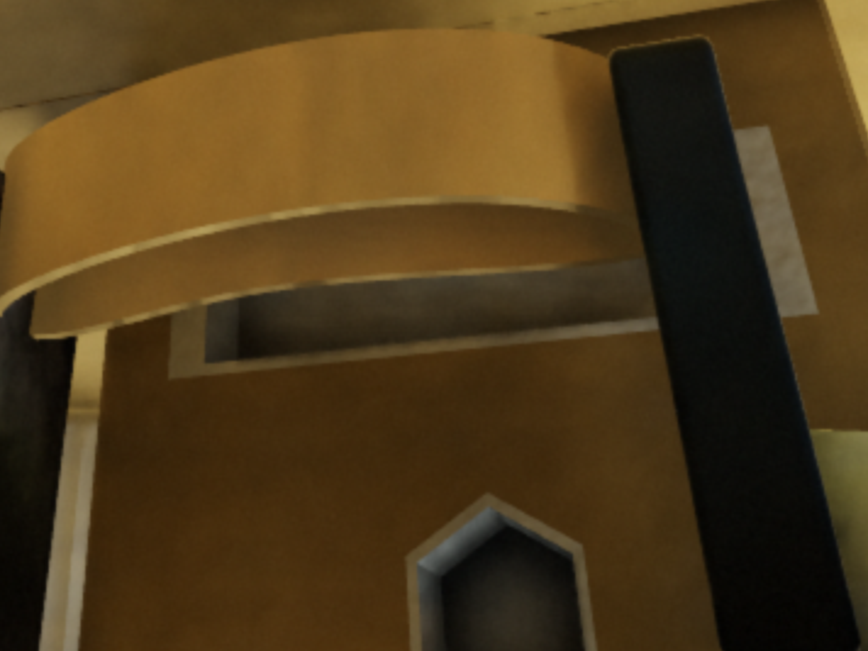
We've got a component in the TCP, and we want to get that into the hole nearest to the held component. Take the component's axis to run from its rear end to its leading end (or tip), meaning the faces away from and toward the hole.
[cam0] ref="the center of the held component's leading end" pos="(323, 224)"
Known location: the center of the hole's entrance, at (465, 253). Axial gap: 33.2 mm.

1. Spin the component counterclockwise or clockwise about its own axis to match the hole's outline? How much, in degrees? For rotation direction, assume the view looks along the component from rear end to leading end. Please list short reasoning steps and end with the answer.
Across its leading end, its midline runs from (38, 267) to (643, 176)
Matched to the hole, that would run from (38, 261) to (645, 182)
So it's rolled about 1° counterclockwise
So: clockwise, 1°

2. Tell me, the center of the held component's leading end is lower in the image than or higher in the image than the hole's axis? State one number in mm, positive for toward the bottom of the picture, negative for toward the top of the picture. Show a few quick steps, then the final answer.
Leading end at (323, 224), hole at (465, 253)
Gap along the axis ≈ 33.2 mm
Pushed straight in, it lands at (416, 335)
Its miss has a component of 77.0 px toward the bottom of the picture
Scale that way ≈ 9.8 px/mm
Offset = 77.0 / 9.8 = 7.9 mm
So: 7.9

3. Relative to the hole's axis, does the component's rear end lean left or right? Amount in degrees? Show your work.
Leading end at (323, 224)
10 mm back along its center line: (285, 180)
If it were straight, that would be at (286, 179)
The difference has a component of 0.7 px left
At about 12.4 px/mm, that's 0.7 / 12.4 = 0.1 mm
Its rear end leans asin(0.1 / 10) = 1° that way, so its leading end points right
So: left, 1°

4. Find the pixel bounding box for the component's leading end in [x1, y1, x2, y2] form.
[30, 102, 661, 343]

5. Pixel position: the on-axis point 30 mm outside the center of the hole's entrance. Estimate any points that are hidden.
(395, 142)
